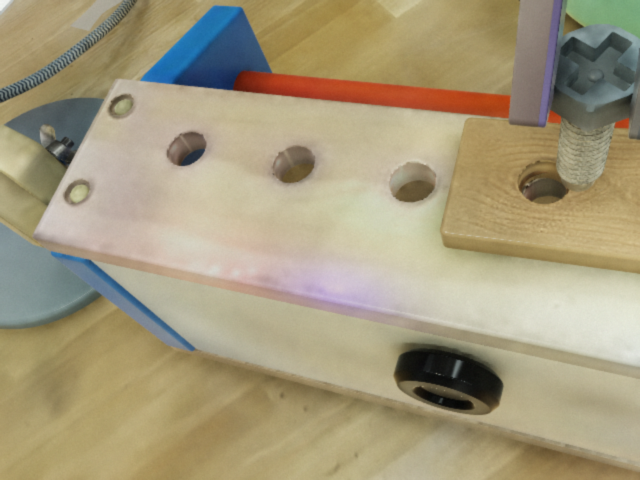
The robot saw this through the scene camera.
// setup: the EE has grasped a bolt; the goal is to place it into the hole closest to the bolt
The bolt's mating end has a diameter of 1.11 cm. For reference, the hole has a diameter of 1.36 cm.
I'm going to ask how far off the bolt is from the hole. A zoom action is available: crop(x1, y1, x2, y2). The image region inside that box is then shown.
crop(410, 20, 640, 250)
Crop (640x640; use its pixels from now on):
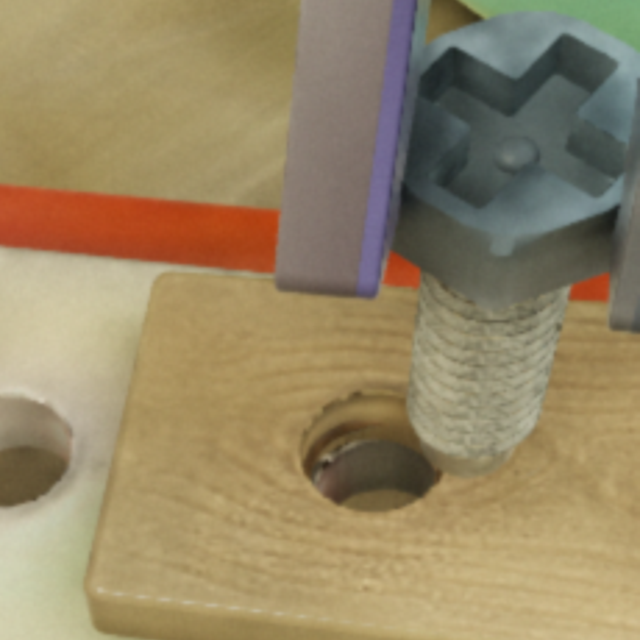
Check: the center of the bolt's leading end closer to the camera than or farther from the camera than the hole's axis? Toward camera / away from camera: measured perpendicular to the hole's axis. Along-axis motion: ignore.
Closer
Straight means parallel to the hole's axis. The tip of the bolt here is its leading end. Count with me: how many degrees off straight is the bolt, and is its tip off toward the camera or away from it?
6 degrees, away from the camera.
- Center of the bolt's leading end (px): [467, 440]
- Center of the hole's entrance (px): [373, 450]
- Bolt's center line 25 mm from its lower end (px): [489, 305]
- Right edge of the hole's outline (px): [447, 453]
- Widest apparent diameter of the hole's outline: 145 px
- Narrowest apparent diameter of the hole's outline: 117 px
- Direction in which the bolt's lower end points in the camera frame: [0.25, 0.36, 0.90]
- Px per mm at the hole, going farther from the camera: 8.7
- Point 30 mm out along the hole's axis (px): [380, 263]
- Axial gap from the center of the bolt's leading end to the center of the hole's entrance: 0.83 cm
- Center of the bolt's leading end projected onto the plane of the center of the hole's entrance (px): [462, 486]
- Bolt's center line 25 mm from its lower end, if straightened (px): [485, 276]
